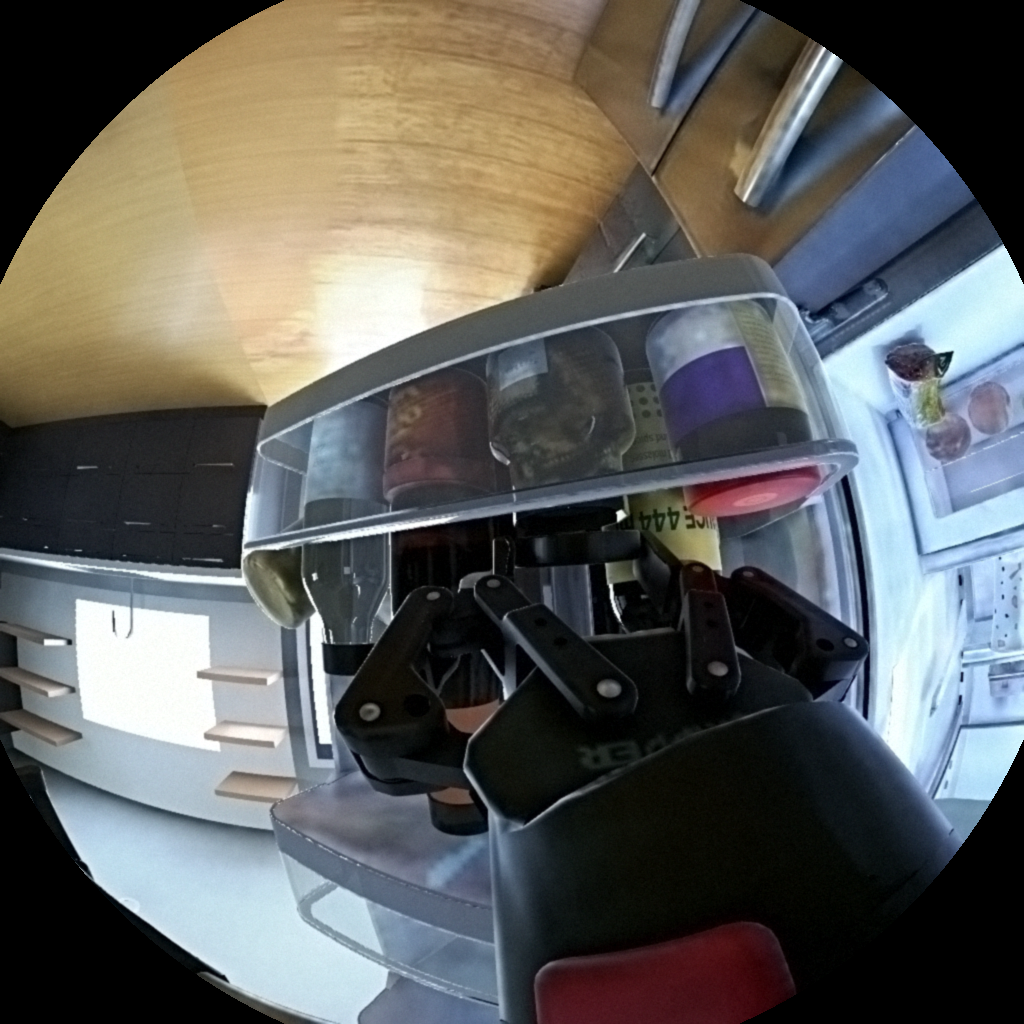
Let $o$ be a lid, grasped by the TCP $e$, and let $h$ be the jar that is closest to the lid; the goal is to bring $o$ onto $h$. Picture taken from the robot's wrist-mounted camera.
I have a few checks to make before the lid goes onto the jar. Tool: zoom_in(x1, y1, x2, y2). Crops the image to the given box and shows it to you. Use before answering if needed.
zoom_in(410, 400, 660, 650)
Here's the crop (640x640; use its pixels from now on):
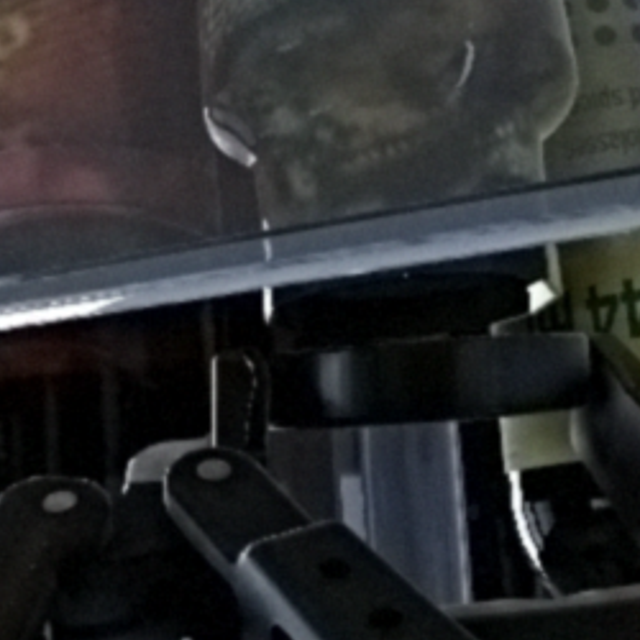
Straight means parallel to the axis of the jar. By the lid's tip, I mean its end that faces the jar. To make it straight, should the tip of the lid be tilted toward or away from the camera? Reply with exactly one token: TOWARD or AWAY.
AWAY
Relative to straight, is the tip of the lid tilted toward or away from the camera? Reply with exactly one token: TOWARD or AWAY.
TOWARD
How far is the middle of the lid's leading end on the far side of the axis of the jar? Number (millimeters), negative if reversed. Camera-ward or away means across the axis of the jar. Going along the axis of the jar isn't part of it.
-2.3
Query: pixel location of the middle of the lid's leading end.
(416, 348)
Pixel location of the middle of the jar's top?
(413, 312)
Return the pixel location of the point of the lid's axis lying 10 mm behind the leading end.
(420, 406)
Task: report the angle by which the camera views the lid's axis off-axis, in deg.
88
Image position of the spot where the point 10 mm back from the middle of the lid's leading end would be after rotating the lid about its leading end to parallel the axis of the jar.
(421, 406)
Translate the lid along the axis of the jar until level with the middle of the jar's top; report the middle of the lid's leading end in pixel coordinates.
(413, 309)
